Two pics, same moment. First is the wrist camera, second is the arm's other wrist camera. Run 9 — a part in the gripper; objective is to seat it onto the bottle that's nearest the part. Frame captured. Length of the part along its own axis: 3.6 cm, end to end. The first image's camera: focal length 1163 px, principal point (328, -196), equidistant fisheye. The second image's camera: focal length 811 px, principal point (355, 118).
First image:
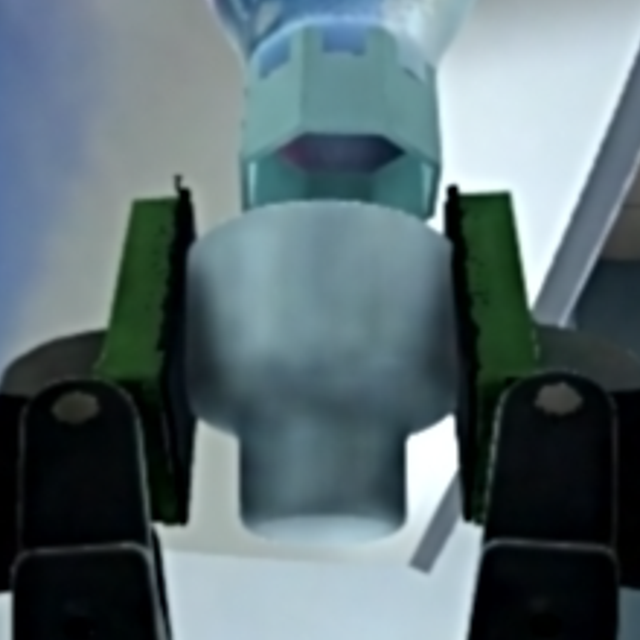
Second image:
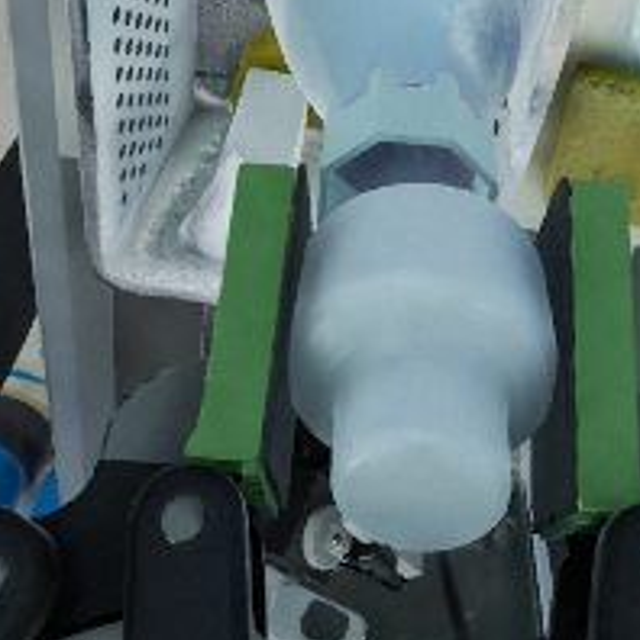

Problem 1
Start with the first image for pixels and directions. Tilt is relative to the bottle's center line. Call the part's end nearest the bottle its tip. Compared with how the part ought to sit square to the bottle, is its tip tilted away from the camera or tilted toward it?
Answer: Toward it

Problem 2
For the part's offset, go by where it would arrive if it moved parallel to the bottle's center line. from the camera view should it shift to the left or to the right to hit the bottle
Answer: to the right

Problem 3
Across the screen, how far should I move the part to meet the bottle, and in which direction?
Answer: 2 mm to the right

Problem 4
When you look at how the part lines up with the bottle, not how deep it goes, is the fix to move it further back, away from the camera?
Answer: Yes

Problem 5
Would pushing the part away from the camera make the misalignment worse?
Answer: No
